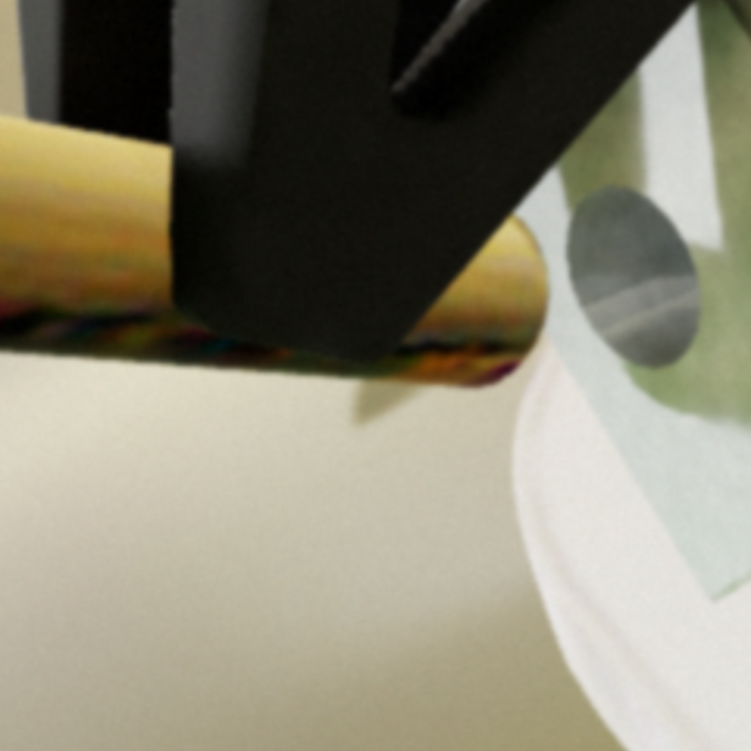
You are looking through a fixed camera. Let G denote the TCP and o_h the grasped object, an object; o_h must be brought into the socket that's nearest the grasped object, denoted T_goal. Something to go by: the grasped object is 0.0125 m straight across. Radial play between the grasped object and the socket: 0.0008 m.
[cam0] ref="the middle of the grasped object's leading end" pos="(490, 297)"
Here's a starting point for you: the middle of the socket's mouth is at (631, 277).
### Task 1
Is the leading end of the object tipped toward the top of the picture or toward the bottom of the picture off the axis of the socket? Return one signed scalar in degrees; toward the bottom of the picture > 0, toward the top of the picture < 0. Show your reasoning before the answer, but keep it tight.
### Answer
Leading end at (490, 297)
30 mm back along its center line: (113, 249)
If it were straight, that would be at (94, 455)
The difference has a component of 180.8 px toward the top of the picture
At about 17.43 px/mm, that's 180.8 / 17.43 = 10.4 mm
Its rear end leans asin(10.4 / 30) = 20° that way, so its leading end points toward the bottom of the picture
Answer: 20
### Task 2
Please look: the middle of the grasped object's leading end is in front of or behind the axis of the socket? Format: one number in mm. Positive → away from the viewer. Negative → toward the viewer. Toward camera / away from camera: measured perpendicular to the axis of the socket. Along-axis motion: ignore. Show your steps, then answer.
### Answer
Leading end at (490, 297), socket at (631, 277)
Gap along the axis ≈ 13.4 mm
Pushed straight in, it lands at (629, 243)
Its miss has a component of 10.5 px toward the viewer
Scale that way ≈ 8.68 px/mm
Offset = 10.5 / 8.68 = 1.2 mm
Answer: -1.2
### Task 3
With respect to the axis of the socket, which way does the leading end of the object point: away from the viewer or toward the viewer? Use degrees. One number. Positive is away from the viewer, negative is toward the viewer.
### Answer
13
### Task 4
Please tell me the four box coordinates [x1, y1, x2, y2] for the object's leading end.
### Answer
[428, 208, 557, 389]
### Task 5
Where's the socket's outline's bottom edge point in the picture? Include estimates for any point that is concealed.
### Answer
(667, 366)
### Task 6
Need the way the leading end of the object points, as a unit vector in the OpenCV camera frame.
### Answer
[0.59, 0.15, 0.79]
